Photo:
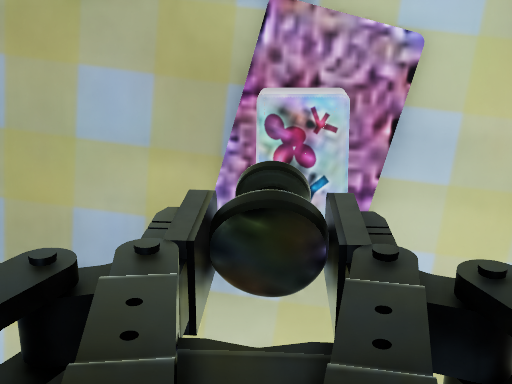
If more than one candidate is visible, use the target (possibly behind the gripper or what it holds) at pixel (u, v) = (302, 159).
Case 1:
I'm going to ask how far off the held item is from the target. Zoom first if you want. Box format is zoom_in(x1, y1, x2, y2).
zoom_in(160, 70, 400, 310)
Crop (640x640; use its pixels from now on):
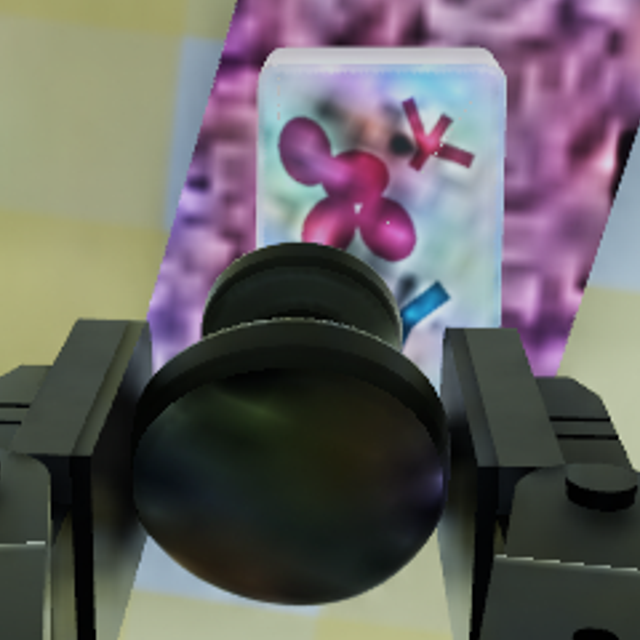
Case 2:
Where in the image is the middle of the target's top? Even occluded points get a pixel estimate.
x=378, y=239
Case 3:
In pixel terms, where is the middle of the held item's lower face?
x=302, y=322
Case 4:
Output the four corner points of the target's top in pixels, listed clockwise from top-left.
x=254, y=65, x=508, y=65, x=497, y=404, x=257, y=401
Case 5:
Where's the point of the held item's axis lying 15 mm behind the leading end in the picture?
x=297, y=410
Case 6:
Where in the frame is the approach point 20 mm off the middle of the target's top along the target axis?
x=380, y=278
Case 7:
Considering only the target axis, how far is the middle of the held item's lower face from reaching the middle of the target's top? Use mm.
Hard to tell from nearly end-on: about 15 to 36 mm. A look from the side would help.
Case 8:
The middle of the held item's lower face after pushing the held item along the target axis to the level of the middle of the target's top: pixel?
x=311, y=255
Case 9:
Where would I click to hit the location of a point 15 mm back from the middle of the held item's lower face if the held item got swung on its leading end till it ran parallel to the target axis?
x=297, y=364
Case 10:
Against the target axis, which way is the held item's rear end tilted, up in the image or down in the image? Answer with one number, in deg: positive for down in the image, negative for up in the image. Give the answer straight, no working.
19
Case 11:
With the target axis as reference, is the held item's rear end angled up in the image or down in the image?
down
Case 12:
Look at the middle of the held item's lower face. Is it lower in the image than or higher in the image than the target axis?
lower
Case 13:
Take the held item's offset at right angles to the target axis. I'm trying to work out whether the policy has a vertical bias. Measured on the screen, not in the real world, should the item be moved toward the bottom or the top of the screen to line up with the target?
Top
